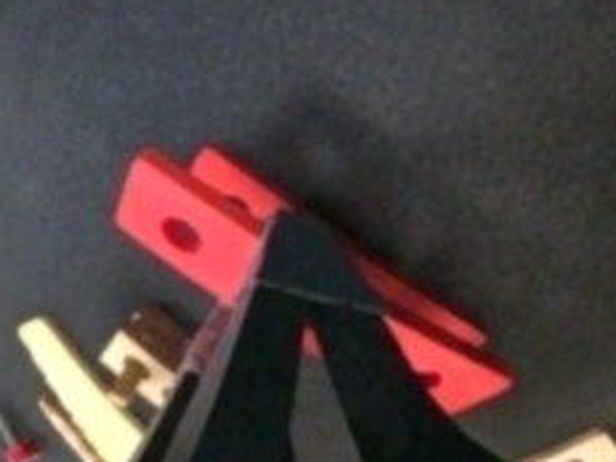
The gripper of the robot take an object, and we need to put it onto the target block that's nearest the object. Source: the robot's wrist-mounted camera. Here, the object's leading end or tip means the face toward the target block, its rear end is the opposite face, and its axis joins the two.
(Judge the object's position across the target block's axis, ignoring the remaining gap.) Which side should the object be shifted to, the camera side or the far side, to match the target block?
The far side, 13.9 mm.
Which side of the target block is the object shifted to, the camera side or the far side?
The camera side, 13.9 mm.
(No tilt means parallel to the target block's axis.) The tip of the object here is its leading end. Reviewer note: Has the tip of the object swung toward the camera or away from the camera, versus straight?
The tip has swung 13° toward the camera.
